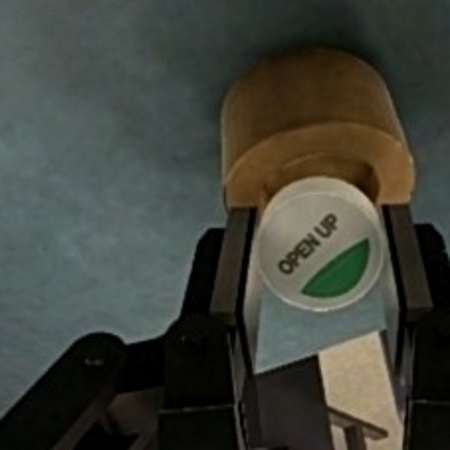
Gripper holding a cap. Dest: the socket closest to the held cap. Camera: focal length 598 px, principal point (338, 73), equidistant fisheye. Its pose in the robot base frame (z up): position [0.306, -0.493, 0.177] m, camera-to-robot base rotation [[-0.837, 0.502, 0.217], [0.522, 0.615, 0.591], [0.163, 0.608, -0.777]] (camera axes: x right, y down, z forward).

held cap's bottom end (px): (320, 235)
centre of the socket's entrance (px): (321, 195)
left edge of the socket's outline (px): (261, 205)
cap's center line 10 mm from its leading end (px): (319, 248)
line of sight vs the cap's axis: 18°
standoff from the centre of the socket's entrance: 12 mm
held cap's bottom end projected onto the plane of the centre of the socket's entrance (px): (314, 200)
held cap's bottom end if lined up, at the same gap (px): (328, 230)

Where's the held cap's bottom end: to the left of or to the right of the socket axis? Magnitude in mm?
left, 2 mm

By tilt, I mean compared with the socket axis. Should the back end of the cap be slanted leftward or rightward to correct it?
It should be slanted rightward.

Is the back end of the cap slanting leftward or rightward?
It slants leftward.

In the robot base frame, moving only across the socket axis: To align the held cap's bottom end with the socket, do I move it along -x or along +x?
-x

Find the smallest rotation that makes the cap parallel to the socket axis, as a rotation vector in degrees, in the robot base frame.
[-34, 13, 0]

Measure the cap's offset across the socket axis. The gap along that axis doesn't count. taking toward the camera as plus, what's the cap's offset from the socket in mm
-1 mm

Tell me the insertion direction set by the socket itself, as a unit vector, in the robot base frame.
[0.00, 0.00, -1.00]

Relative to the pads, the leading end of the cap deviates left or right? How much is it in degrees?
right, 1°

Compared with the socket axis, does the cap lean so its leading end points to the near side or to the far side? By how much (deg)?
far side, 37°

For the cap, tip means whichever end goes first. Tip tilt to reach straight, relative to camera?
37° toward the camera.
